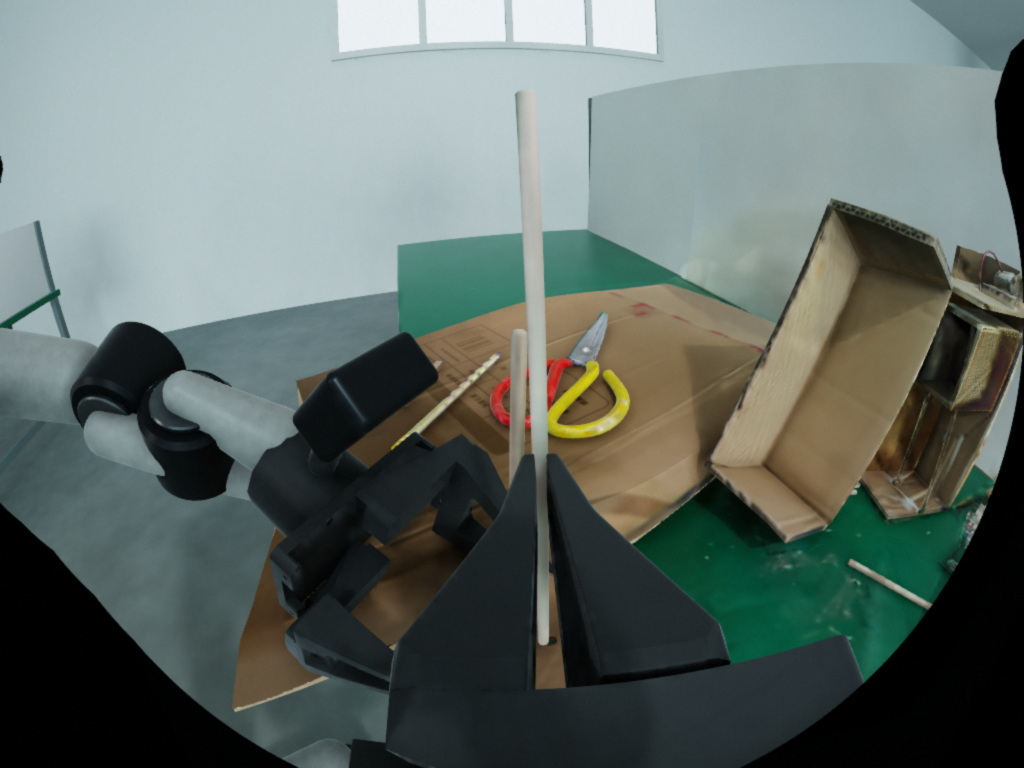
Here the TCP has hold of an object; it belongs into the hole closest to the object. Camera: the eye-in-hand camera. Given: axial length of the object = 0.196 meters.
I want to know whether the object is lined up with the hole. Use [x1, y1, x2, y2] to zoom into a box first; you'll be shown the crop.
[490, 590, 590, 690]
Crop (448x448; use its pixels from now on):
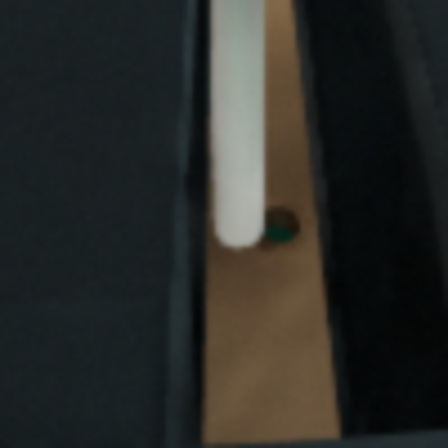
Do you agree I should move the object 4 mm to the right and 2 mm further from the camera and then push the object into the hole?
Yes. It's already straight, so go ahead.
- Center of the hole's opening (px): (276, 226)
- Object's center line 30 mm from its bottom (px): (237, 62)
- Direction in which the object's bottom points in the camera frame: [0.05, 0.88, 0.48]
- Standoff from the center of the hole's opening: 3 mm
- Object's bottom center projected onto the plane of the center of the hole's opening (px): (238, 242)
